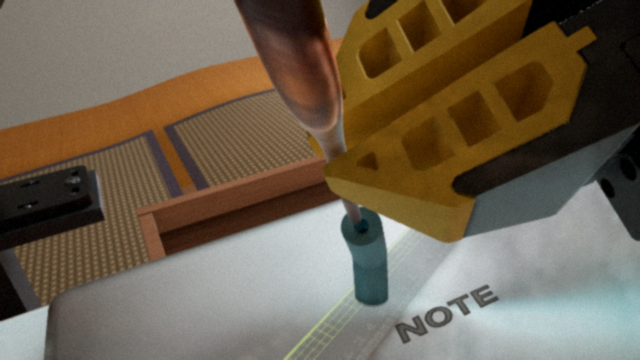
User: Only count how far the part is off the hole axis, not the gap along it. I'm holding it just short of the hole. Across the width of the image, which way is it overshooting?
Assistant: To the left.

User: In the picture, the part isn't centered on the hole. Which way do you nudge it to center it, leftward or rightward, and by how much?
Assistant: Rightward, 1 mm

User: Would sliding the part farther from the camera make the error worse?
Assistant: Yes
